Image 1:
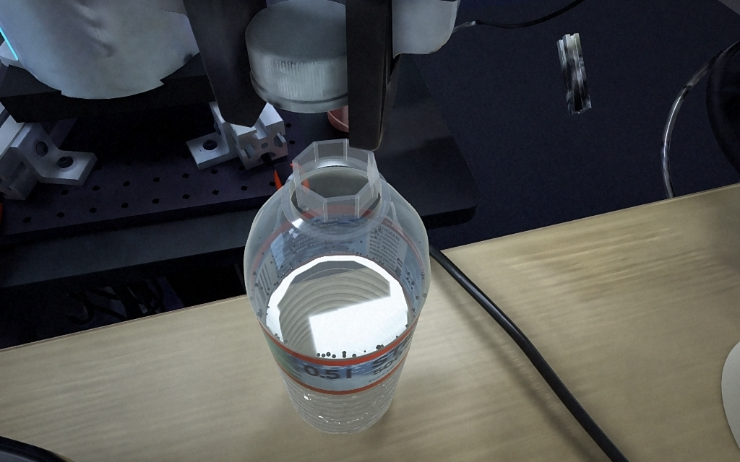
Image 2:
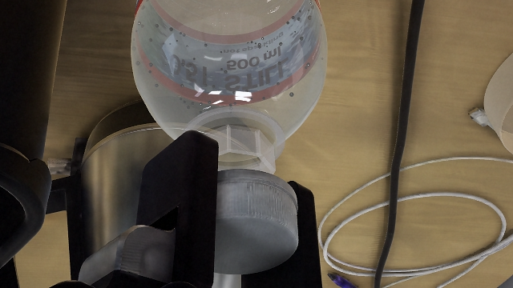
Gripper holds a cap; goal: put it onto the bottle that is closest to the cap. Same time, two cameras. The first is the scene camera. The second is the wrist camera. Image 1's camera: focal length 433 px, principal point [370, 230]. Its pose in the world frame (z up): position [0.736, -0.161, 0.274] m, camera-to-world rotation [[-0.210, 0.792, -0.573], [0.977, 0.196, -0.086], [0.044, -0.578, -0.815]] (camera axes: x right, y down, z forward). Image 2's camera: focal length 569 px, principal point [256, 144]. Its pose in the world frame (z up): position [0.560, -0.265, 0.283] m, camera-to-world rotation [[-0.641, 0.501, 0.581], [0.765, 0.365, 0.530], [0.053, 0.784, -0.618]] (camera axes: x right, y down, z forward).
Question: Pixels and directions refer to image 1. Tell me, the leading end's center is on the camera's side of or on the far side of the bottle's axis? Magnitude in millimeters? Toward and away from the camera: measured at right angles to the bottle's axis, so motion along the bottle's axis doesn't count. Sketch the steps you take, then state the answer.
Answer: Image 1: leading end at [311, 75], bottle at [335, 168]
Image 2: leading end at [237, 204], bottle at [234, 174]
Let g be the gap along the axis, d the offset away from image 1's camera, and s the offset to the right in image 1
s ≈ -4.6 mm
In image 1 it looks 22.3 mm out along the axis: 0.69 g + 0.72 d + 0.02 s = 22.3
In image 2 it looks 7.2 mm out along the axis: 0.82 g - 0.54 d + 0.21 s = 7.2
Solving: g = 18.7 mm, d = 13.2 mm
So: 13.2 mm to the far side
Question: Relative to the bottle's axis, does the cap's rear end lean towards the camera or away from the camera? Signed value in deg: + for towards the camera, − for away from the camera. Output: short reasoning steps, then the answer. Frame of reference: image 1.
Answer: If it were straight, the cap would be seen about 55° from end-on
It's seen about 56° from end-on
Its rear end leans 56 - 55 = 1° away from the camera, so its leading end points towards the camera
So: -1
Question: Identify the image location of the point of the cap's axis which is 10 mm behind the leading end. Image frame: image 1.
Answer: [308, 36]
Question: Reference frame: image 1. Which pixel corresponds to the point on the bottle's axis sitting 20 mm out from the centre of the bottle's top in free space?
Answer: [333, 106]
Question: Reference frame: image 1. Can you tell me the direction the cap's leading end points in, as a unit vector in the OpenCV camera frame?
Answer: [-0.03, 0.59, 0.80]
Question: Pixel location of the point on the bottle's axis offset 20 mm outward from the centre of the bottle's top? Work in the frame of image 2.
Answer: [236, 237]
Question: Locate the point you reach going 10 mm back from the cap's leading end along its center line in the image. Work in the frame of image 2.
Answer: [238, 240]
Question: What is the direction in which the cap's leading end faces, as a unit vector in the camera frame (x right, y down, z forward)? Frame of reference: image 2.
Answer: [-0.05, -0.77, 0.63]
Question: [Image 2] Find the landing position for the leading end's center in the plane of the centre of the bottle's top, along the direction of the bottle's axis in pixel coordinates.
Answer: [235, 143]
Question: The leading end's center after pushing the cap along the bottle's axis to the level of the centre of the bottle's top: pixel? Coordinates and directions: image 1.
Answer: [316, 134]
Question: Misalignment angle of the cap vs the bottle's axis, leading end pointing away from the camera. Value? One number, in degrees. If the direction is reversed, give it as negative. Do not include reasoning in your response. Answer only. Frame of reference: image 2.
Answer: 1
